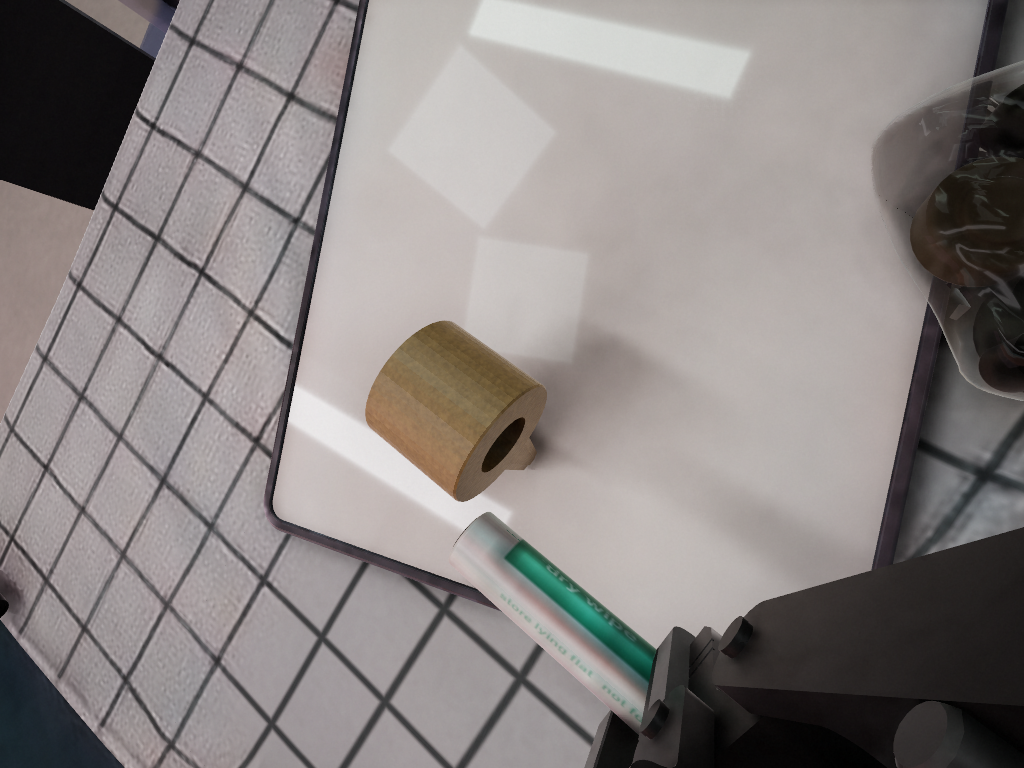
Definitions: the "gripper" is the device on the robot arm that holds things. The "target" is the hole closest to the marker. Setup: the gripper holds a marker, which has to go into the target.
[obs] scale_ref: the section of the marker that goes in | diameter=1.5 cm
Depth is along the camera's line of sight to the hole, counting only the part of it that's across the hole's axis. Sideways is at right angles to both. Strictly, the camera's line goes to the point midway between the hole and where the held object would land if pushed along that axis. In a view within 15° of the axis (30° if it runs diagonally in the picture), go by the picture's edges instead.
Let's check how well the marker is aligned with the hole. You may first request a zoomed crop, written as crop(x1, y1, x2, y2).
crop(170, 288, 650, 768)
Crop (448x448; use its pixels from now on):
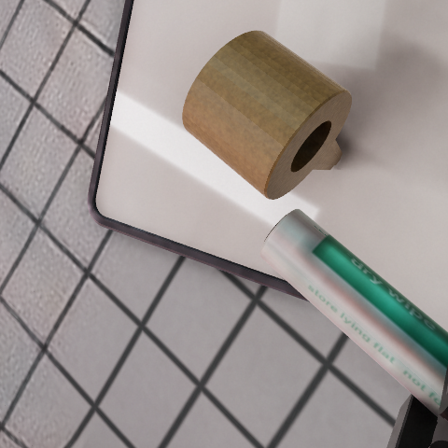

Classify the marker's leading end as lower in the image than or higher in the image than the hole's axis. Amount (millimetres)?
23.2 mm lower

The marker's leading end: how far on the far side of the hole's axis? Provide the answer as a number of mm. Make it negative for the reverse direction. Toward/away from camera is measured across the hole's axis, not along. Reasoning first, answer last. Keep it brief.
Leading end at [277, 230], hole at [311, 146]
Gap along the axis ≈ 11.7 mm
Pushed straight in, it lands at [243, 201]
Its miss has a component of 18.7 px towards the camera
Scale that way ≈ 1.01 px/mm
Offset = 18.7 / 1.01 = 18.5 mm
Answer: -18.5

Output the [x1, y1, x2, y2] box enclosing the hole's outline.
[290, 120, 331, 172]

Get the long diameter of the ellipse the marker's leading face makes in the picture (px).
62

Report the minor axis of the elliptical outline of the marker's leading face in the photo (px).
13

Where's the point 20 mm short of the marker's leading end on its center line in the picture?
[339, 284]

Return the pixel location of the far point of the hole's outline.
[316, 153]

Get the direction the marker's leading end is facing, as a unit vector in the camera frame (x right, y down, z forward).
[-0.77, -0.56, 0.31]

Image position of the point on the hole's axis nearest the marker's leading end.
[342, 170]

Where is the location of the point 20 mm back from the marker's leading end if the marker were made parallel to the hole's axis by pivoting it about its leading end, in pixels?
[339, 284]

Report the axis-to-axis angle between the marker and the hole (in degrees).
0
